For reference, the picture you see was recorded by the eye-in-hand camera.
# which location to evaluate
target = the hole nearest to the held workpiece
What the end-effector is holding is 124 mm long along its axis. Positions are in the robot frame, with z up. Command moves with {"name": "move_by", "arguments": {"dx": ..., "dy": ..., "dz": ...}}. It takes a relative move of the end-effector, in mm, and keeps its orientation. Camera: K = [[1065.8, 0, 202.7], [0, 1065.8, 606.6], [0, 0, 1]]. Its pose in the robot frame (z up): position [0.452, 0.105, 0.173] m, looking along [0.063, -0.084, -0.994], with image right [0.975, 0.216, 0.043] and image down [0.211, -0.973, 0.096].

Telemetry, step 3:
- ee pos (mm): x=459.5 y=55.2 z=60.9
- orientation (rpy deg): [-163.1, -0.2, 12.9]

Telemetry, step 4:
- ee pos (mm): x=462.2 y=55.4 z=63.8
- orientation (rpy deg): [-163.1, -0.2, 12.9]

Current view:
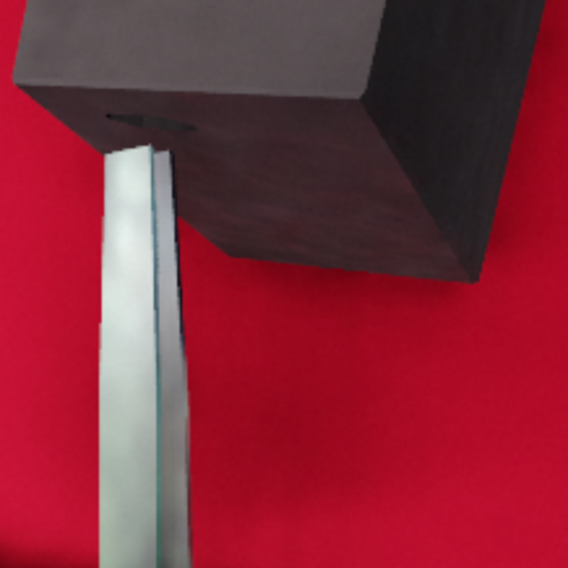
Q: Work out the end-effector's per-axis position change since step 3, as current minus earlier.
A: x=2.7 y=0.2 z=2.9
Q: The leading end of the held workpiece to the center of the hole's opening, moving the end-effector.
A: {"name": "move_by", "arguments": {"dx": -0.2, "dy": 6.0, "dz": -9.0}}
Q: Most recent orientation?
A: [-163.1, -0.2, 12.9]
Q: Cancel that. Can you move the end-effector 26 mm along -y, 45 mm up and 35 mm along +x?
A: {"name": "move_by", "arguments": {"dx": 35.0, "dy": -26.0, "dz": 45.0}}
